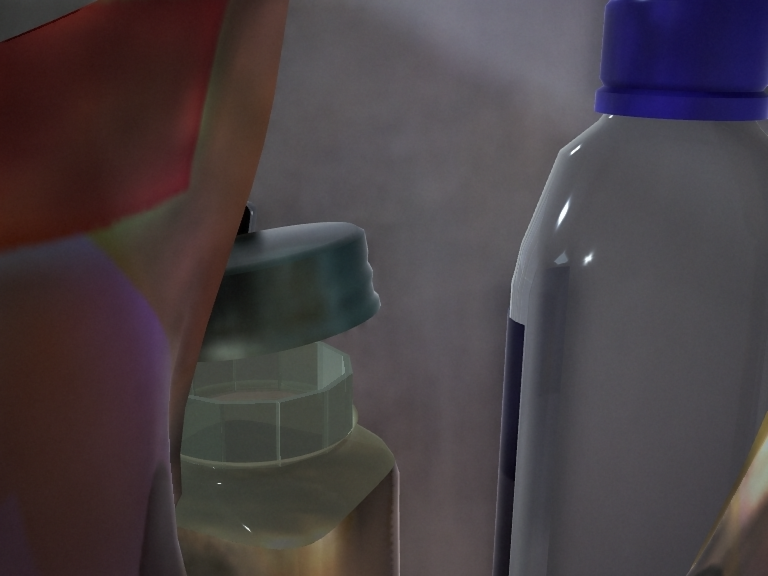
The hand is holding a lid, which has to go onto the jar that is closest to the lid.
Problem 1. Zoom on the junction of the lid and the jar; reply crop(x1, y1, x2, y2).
crop(50, 166, 460, 576)
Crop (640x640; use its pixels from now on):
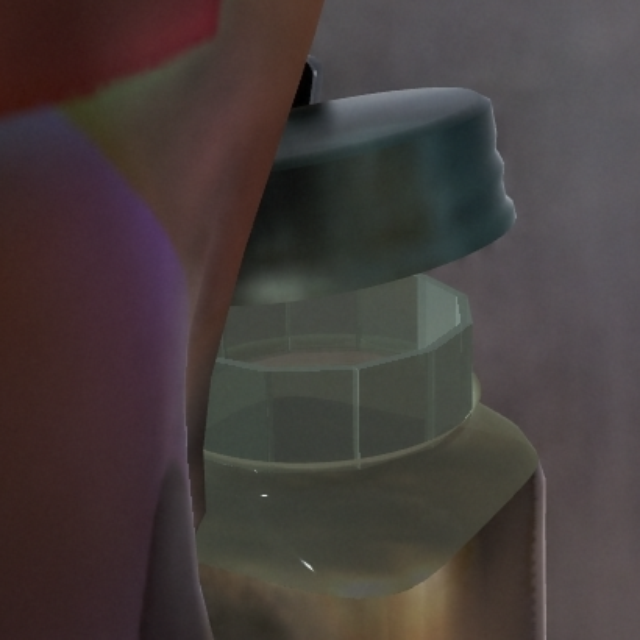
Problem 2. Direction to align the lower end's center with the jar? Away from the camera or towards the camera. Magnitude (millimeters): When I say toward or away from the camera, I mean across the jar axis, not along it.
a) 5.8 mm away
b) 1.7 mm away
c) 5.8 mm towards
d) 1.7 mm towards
c
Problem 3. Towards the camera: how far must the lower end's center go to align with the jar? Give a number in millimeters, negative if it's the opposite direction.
5.8
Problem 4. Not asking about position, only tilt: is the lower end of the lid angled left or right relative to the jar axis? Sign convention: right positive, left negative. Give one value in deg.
11
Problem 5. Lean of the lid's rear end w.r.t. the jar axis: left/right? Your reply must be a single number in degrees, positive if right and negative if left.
-11
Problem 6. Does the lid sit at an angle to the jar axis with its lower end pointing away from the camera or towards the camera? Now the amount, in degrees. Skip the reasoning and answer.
Towards, 4°
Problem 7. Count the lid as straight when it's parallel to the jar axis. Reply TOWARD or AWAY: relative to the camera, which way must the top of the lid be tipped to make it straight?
TOWARD
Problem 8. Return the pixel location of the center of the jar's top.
[317, 311]
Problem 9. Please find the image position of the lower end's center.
[343, 247]
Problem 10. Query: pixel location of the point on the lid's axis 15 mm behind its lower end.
[319, 134]
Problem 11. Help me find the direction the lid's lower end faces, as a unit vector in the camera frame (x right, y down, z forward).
[0.17, 0.96, 0.22]
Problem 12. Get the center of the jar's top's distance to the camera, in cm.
17.4 cm
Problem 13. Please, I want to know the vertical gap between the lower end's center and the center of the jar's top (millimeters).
6.4 mm
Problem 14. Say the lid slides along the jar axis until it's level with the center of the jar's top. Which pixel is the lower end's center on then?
[344, 295]
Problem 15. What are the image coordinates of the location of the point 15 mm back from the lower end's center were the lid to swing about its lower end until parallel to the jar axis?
[341, 133]
